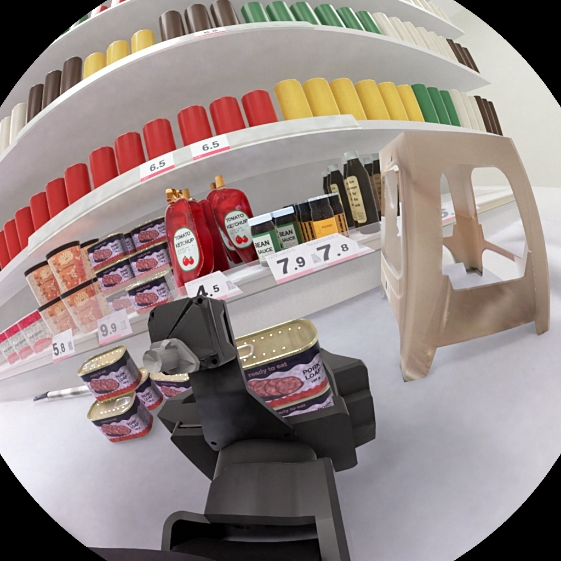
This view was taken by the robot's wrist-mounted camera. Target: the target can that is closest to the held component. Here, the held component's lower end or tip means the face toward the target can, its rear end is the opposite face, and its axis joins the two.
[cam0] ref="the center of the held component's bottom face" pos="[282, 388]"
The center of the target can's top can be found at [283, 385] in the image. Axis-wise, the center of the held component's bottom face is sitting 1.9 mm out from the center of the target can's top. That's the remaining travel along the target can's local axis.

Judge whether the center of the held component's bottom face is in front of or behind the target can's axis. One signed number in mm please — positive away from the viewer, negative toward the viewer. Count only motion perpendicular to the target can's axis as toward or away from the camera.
-6.2

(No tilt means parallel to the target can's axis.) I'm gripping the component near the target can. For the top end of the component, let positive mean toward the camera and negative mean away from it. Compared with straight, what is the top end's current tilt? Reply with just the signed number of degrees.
-1.9

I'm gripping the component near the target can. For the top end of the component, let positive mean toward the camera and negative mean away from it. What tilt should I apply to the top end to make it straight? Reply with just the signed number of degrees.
1.9

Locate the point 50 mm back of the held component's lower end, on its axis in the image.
[266, 351]

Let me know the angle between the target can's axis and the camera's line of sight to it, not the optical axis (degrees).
47.6°

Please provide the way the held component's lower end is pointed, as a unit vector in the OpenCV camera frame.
[0.30, 0.92, 0.26]

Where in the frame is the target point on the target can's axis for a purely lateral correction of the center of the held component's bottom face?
[282, 384]

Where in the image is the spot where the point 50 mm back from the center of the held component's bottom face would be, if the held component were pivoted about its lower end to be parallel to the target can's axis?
[266, 352]

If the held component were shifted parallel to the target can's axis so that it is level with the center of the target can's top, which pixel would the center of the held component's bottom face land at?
[282, 390]
